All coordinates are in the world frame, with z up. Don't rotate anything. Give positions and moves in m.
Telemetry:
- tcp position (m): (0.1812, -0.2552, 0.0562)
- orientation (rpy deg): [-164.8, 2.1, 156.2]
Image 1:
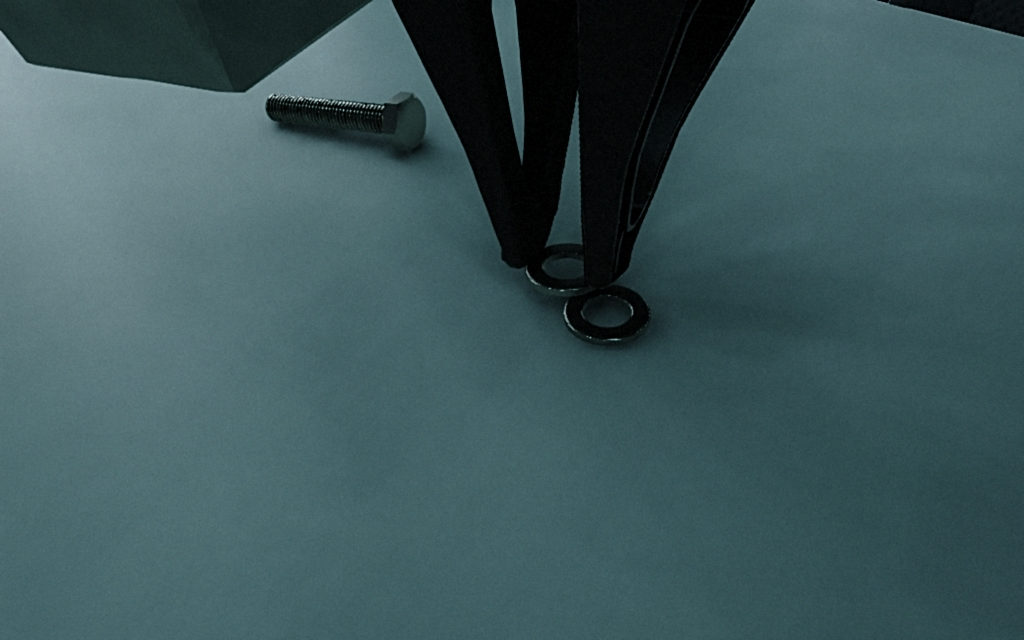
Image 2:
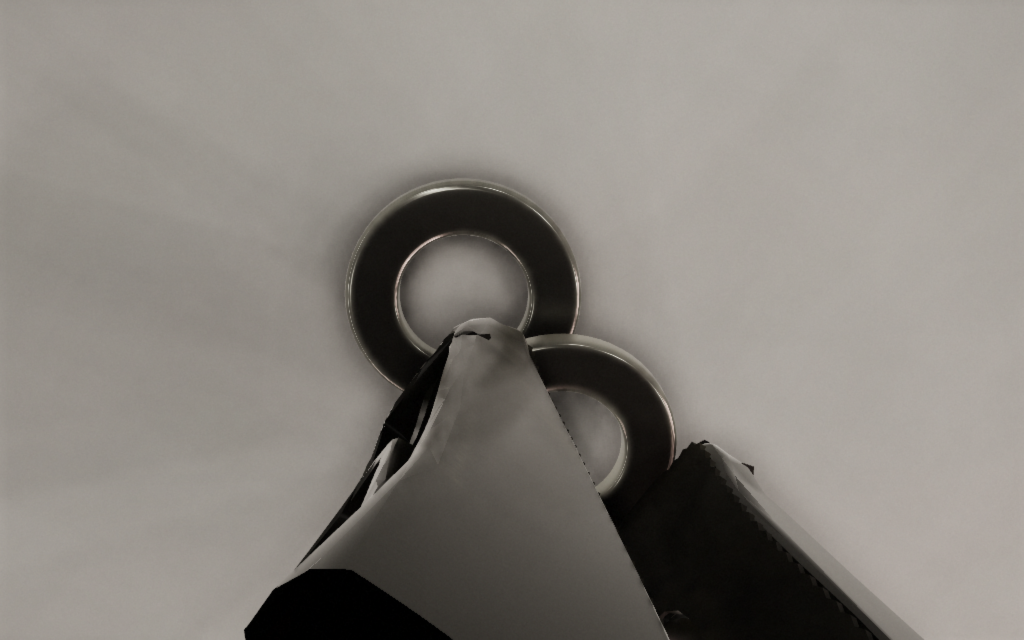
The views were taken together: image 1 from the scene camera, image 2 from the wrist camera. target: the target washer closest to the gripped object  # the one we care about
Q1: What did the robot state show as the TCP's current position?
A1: (0.1812, -0.2552, 0.0562)
